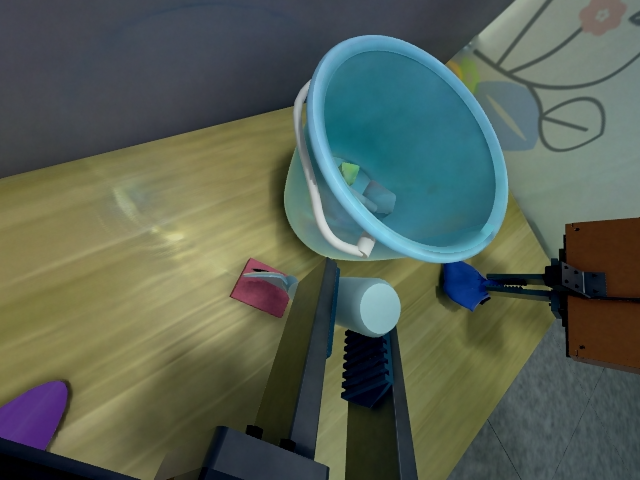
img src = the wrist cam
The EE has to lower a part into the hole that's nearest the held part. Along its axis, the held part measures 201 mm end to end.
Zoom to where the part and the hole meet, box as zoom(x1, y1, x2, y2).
zoom(200, 220, 300, 320)
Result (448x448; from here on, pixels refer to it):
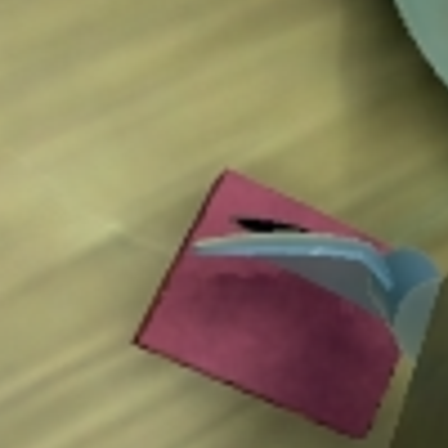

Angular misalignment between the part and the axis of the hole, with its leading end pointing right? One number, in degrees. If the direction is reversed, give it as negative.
-0.8

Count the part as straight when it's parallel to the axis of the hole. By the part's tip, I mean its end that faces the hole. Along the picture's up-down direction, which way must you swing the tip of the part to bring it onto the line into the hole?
Downward

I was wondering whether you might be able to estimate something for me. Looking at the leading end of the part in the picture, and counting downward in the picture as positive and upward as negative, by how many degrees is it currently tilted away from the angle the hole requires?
-4.5°

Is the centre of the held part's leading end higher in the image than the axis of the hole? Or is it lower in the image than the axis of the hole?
lower

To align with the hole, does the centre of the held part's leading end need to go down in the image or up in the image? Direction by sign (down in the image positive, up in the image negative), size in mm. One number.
-9.0
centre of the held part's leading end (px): (307,276)
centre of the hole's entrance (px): (313,246)
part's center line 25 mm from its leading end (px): (332,278)
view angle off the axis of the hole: 12.8 degrees

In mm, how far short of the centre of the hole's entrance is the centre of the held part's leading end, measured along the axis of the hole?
Unclear when looking along the axis: roughly 16 to 48 mm. A look from the side would help.
